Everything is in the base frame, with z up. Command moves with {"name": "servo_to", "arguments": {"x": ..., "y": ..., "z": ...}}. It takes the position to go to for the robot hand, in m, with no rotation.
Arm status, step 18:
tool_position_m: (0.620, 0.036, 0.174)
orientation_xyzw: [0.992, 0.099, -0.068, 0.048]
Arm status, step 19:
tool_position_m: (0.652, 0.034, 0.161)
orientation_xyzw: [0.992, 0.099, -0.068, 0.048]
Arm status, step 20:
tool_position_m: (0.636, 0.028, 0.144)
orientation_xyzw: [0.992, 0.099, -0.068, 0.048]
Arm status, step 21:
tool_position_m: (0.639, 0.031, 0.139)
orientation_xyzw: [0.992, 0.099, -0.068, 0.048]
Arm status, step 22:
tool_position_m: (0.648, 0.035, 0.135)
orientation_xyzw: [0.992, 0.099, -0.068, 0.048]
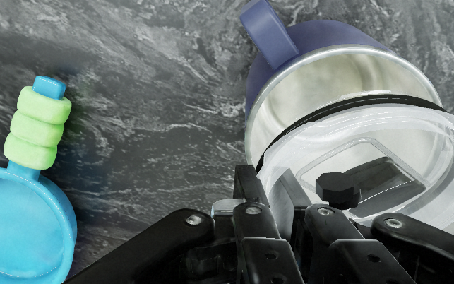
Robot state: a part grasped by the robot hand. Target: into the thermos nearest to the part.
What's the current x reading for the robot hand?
0.648
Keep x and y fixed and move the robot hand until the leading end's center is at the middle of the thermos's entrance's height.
{"name": "servo_to", "arguments": {"x": 0.648, "y": 0.035, "z": 0.117}}
